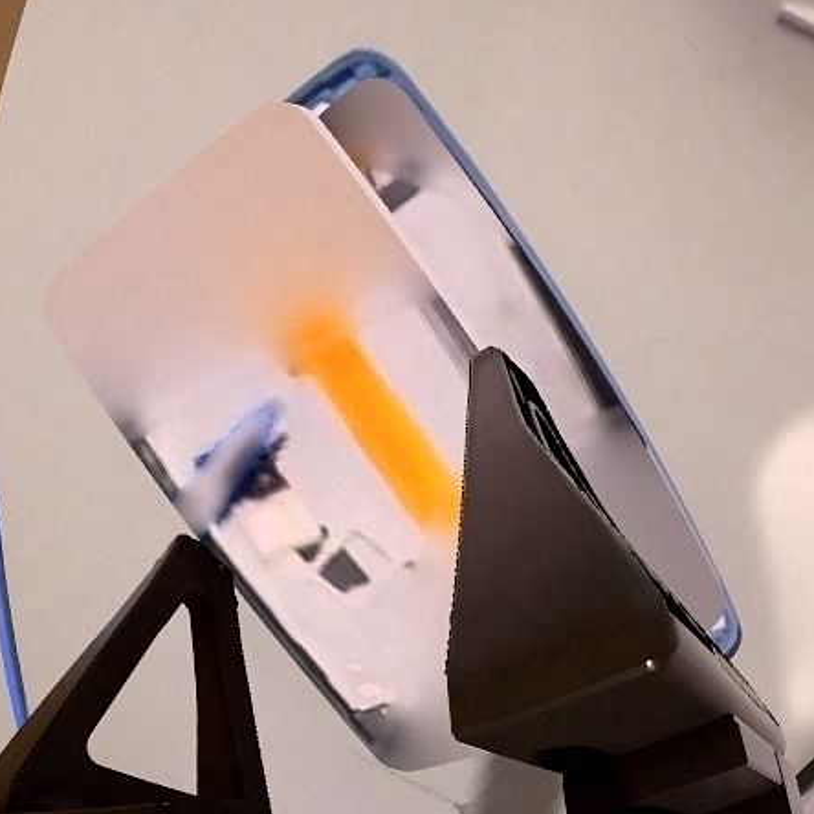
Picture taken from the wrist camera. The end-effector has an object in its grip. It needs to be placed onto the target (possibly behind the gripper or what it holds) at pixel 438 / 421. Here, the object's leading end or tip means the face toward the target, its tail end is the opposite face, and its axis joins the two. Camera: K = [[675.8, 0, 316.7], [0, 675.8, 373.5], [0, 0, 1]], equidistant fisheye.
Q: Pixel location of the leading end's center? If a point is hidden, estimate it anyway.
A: [353, 482]
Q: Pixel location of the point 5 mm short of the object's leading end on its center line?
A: [346, 492]
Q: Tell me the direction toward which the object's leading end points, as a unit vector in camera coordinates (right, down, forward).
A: [0.36, -0.29, 0.89]
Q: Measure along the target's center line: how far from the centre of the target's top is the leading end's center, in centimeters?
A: 1.47 cm
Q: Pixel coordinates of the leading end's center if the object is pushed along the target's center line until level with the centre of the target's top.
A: [377, 463]
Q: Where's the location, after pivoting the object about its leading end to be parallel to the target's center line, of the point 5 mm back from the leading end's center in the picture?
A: [344, 489]
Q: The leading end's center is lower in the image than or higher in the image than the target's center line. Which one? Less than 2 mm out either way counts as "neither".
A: Lower
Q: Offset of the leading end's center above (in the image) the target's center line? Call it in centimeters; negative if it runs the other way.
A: -1.12
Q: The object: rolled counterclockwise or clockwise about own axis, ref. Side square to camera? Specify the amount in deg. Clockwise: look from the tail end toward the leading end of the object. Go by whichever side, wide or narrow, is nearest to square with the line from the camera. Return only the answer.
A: 21° clockwise
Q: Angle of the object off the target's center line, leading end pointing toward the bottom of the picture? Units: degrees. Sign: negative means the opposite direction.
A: -8
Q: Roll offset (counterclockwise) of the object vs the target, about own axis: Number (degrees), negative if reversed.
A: +1
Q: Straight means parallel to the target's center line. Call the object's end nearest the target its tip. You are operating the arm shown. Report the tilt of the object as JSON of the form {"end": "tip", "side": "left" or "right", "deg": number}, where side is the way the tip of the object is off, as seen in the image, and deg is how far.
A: {"end": "tip", "side": "left", "deg": 3}
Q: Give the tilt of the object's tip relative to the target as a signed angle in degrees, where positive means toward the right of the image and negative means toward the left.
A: -3°
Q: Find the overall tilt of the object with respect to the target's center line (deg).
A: 9
